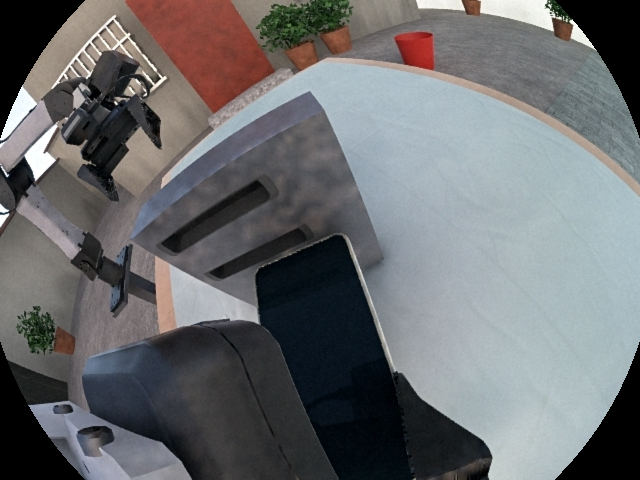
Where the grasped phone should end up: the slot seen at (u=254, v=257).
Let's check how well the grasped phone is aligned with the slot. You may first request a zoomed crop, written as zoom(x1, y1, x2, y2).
zoom(80, 90, 470, 480)
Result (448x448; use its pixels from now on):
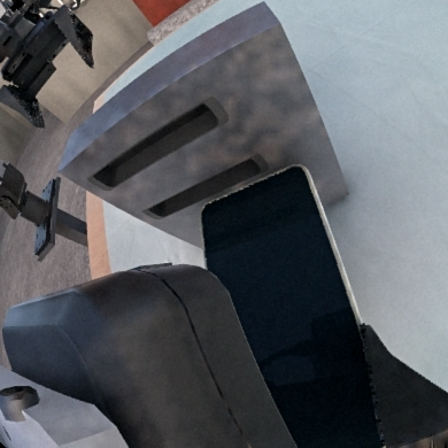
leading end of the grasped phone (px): [250, 186]
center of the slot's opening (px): [200, 191]
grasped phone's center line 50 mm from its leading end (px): [266, 258]
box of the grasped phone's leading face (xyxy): [202, 161, 301, 208]
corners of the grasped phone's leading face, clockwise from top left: [202, 203], [297, 161], [301, 169], [210, 208]
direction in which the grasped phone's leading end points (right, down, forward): [-0.22, -0.78, 0.59]
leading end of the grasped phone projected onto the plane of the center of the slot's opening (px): [249, 185]
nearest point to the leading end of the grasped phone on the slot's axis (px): [200, 193]

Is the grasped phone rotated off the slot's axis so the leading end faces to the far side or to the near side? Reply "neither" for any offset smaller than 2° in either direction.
neither

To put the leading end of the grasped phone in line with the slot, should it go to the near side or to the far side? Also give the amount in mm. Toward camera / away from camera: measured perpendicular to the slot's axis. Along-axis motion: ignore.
near side, 1 mm
